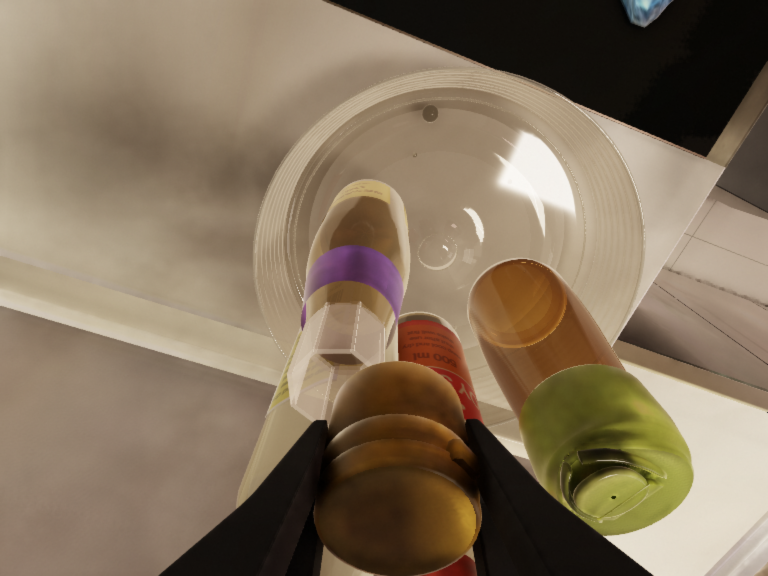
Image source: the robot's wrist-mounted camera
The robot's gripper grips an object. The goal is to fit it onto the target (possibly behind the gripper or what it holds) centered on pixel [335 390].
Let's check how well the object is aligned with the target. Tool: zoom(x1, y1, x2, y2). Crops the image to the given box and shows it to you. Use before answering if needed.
zoom(190, 206, 560, 576)
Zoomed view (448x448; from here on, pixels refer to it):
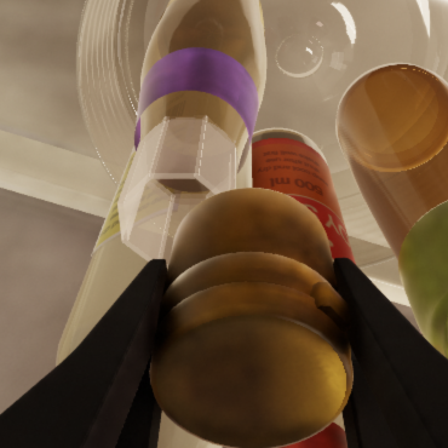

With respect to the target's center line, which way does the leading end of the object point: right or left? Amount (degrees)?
1° right
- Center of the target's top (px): (176, 223)
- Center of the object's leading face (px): (250, 251)
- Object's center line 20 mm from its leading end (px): (250, 323)
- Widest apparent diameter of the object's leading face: 156 px
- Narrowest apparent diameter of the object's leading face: 124 px
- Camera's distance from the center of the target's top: 12.9 cm
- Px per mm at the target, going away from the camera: 3.6
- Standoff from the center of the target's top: 8 mm
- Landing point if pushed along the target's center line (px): (250, 229)
